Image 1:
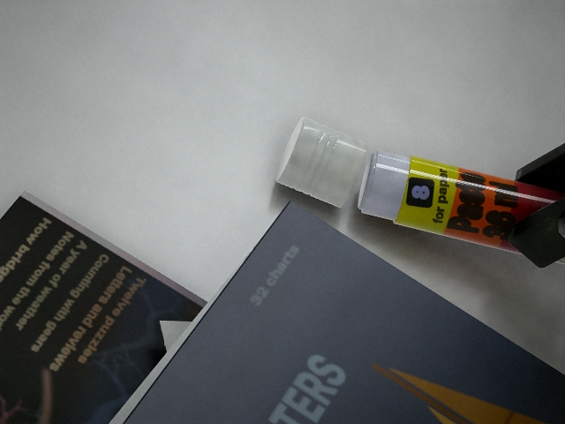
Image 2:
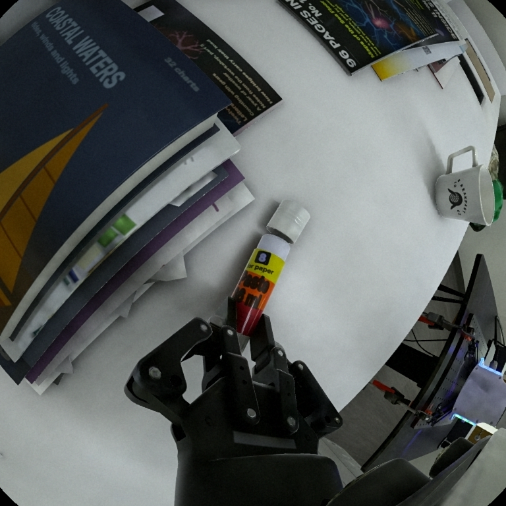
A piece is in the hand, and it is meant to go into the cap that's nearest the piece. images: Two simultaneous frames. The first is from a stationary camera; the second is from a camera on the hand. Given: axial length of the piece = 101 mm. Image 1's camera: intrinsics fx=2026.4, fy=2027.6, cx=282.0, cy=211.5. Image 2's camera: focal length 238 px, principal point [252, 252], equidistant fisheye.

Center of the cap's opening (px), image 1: [353, 175]
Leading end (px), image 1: [364, 180]
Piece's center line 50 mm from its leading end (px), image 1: [481, 208]
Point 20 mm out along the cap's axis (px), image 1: [396, 193]
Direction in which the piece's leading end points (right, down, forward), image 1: [-0.97, -0.24, -0.04]
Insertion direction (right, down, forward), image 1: [-0.92, -0.38, -0.12]
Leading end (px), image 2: [277, 240]
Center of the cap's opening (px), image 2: [280, 235]
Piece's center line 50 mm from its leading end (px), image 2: [252, 292]
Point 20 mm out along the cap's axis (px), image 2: [268, 254]
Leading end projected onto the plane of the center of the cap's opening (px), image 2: [280, 235]
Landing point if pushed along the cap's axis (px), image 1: [352, 175]
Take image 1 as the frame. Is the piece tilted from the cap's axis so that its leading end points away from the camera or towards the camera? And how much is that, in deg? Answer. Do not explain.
Away, 4.3°
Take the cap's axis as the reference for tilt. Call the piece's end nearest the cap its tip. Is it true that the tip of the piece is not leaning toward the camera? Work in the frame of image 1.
Yes
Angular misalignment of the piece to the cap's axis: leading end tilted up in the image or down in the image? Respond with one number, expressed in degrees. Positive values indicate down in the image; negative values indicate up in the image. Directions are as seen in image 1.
+9.0
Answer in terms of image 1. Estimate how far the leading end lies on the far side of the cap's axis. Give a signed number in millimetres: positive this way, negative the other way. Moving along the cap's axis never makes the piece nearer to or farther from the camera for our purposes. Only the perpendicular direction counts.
0
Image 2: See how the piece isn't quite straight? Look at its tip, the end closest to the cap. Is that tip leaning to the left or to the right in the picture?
Left
